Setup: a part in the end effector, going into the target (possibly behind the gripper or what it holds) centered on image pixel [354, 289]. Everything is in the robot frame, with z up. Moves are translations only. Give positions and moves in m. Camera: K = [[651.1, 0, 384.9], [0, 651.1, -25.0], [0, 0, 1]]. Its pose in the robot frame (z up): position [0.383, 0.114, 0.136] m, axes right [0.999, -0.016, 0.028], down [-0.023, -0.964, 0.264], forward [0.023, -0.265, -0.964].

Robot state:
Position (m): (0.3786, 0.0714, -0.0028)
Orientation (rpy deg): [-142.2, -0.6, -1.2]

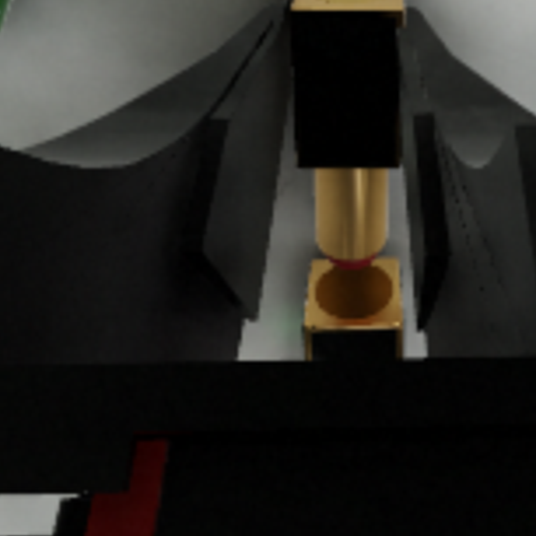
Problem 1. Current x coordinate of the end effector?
0.3786 m

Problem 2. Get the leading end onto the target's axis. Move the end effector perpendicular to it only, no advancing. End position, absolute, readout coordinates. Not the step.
(0.3790, 0.0714, 0.0003)

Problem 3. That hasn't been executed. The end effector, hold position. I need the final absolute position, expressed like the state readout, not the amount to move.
(0.3786, 0.0714, -0.0028)
